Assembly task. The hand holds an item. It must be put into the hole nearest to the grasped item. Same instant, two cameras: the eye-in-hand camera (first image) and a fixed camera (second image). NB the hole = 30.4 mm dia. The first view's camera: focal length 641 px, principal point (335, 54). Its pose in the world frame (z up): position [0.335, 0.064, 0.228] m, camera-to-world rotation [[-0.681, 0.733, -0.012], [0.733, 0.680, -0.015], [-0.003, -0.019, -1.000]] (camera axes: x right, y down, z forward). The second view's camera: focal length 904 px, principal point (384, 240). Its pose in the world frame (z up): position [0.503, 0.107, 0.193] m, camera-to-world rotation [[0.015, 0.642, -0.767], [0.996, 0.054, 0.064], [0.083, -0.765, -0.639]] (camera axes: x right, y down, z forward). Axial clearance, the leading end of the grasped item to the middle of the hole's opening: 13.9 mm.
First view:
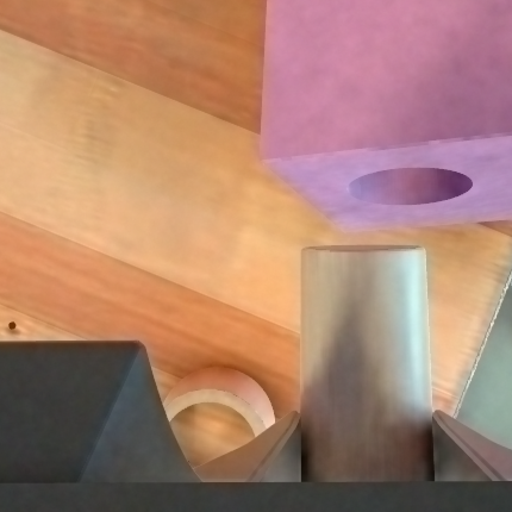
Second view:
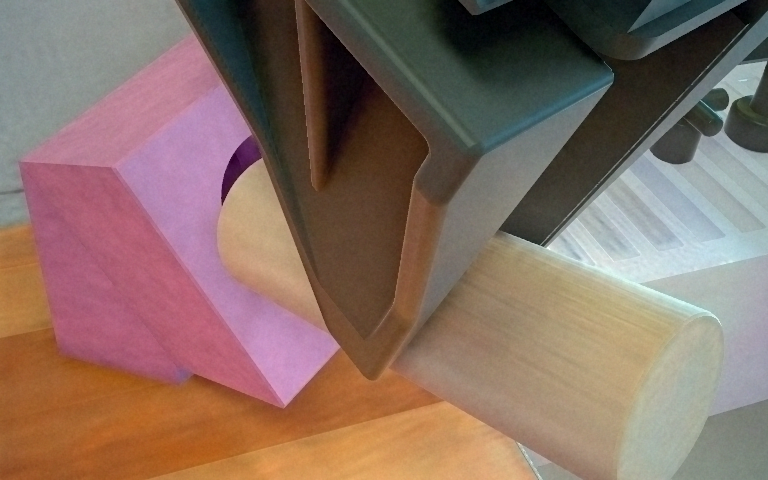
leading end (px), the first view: (362, 246)
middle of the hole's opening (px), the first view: (409, 187)
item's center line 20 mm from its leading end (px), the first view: (364, 339)
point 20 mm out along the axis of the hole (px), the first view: (415, 273)
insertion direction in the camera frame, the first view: [-0.01, -0.88, 0.48]
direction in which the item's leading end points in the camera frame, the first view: [-0.01, -0.97, 0.25]
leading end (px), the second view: (274, 220)
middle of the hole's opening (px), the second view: (281, 195)
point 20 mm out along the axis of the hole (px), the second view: (337, 200)
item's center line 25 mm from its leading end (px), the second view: (359, 260)
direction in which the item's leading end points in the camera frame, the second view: [-0.70, -0.31, 0.65]
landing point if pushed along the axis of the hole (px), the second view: (237, 215)
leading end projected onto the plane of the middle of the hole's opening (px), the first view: (360, 188)
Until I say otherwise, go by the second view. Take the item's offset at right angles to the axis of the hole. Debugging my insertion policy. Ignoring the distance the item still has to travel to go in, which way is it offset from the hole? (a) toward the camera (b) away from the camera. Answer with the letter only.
a
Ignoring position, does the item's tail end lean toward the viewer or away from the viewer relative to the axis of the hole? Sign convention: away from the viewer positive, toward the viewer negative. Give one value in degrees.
7
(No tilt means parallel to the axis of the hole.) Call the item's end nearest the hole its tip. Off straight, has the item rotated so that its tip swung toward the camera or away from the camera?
Toward the camera
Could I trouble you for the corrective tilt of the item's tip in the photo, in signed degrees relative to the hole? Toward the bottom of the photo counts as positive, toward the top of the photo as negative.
+13°
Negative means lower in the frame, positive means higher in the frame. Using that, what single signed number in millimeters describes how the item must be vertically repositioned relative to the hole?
+5.3 mm
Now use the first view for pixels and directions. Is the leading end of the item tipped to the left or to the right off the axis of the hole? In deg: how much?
1° right
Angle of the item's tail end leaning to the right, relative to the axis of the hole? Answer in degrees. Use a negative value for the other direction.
-1
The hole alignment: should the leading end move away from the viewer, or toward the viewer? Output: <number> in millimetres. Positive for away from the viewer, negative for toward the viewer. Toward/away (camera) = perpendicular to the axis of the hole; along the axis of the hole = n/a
1.0
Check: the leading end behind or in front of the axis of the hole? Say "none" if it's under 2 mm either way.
none
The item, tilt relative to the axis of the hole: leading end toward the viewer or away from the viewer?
toward
